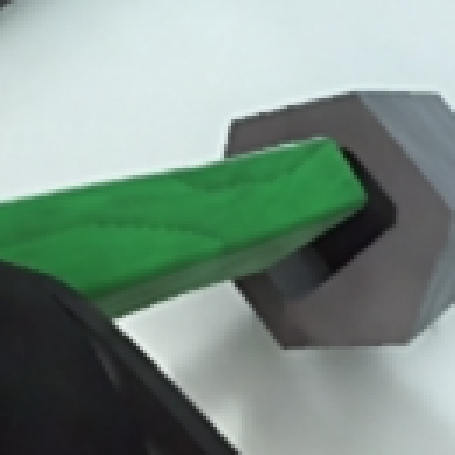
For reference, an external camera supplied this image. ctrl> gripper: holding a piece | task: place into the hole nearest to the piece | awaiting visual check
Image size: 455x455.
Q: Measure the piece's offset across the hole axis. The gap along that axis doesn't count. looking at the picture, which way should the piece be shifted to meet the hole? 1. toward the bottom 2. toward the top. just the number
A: 1
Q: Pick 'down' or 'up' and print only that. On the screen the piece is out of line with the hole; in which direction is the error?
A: up
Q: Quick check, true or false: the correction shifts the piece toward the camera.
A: False
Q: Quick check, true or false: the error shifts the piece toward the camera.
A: True
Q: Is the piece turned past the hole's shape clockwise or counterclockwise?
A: clockwise
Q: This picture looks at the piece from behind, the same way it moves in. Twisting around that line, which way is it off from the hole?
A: Clockwise.
